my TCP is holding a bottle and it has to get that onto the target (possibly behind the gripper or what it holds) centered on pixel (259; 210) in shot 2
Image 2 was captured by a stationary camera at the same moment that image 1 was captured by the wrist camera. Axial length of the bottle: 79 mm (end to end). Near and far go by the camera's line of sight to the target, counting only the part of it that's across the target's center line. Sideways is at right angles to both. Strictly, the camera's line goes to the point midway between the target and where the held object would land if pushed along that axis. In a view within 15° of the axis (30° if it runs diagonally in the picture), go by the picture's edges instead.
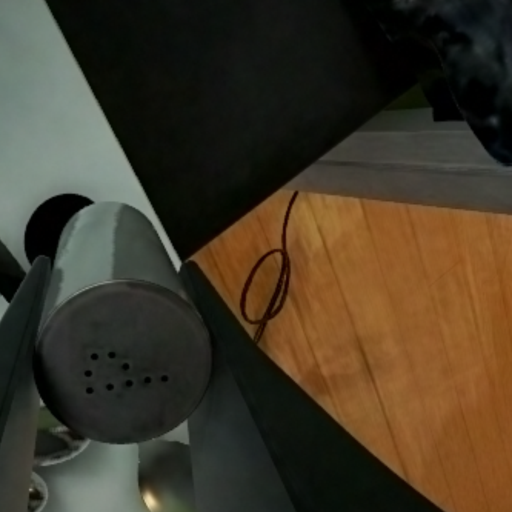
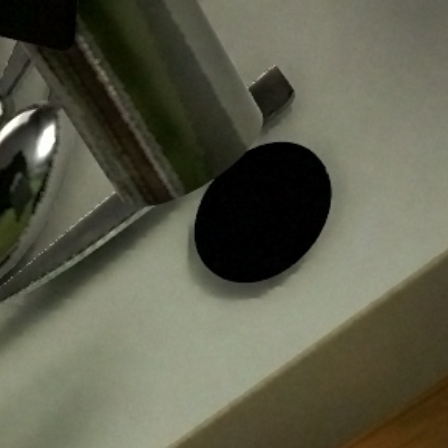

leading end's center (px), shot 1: (109, 252)
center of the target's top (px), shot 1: (69, 239)
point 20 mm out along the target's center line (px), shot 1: (93, 249)
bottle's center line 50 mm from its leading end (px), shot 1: (116, 308)
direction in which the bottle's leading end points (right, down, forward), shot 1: [-0.03, -0.28, 0.96]
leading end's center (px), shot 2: (189, 154)
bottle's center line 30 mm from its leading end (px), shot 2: (111, 25)
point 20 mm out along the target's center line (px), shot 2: (210, 164)
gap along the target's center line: 27.6 mm
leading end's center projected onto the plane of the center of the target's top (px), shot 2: (260, 218)
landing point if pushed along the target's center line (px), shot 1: (74, 238)
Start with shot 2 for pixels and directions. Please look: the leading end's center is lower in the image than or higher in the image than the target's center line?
lower
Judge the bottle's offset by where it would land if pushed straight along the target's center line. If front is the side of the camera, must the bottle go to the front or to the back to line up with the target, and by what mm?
To the back, 1.6 mm.
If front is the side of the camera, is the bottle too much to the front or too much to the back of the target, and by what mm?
Too much to the front, 1.6 mm.
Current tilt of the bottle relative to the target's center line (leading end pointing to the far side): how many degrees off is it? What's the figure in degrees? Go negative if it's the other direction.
-20.4
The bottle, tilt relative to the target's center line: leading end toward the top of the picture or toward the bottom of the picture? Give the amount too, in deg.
down, 15.2°
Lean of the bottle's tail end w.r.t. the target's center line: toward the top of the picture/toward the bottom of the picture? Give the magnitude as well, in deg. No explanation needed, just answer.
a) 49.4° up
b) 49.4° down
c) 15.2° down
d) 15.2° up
d
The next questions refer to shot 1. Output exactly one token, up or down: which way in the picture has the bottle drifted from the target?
up
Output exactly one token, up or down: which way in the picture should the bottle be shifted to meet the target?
down
